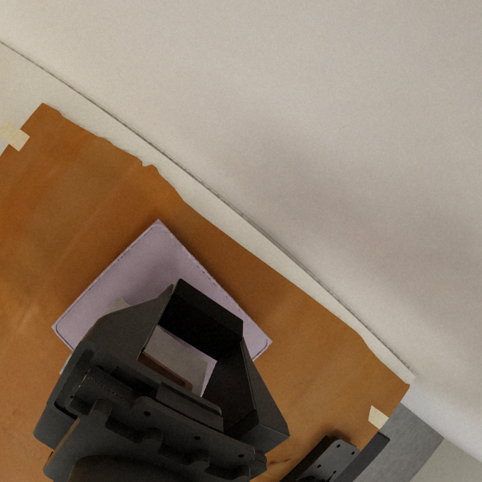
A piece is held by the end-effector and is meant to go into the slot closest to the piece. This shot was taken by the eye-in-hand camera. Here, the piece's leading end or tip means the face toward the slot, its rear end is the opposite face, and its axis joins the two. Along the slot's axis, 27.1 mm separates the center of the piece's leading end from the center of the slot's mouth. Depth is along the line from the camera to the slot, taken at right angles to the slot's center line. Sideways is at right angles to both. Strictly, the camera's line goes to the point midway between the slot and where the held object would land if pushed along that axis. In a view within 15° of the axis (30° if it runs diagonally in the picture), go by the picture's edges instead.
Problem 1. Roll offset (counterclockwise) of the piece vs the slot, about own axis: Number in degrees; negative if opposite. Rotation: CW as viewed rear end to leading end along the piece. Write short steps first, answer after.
Across its leading end, its midline runs from (155, 311) to (219, 351)
Matched to the slot, that would run from (155, 309) to (218, 353)
So it's rolled about 4° counterclockwise
Answer: 4
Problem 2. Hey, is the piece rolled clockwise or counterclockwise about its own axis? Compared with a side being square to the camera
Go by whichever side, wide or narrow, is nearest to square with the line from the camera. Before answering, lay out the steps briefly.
Across its leading end, its midline runs from (155, 311) to (219, 351)
Square to the camera, that would run from (160, 305) to (216, 359)
So it's rolled about 19° counterclockwise
Answer: Counterclockwise
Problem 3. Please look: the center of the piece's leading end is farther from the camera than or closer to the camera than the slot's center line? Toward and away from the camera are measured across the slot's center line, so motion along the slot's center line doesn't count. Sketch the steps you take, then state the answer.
Leading end at (187, 332), slot at (149, 372)
Gap along the axis ≈ 27.1 mm
Pushed straight in, it lands at (165, 354)
Its miss has a component of 24.5 px farther from the camera
Scale that way ≈ 1.03 px/mm
Offset = 24.5 / 1.03 = 23.8 mm
Answer: Farther
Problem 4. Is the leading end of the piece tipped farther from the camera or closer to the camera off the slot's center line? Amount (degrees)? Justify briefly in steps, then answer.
Leading end at (187, 332)
20 mm back along its center line: (206, 314)
If it were straight, that would be at (206, 313)
The difference has a component of 0.9 px closer to the camera
At about 0.82 px/mm, that's 0.9 / 0.82 = 1.1 mm
Its rear end leans asin(1.1 / 20) = 3° that way, so its leading end points farther from the camera
Answer: Farther, 3°
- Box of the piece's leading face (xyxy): [150, 302, 220, 362]
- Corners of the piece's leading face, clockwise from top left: (159, 302), (220, 342), (217, 362), (150, 321)
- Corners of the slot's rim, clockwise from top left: (121, 337), (186, 382), (178, 407), (107, 359)
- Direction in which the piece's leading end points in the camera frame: [-0.61, 0.68, 0.40]
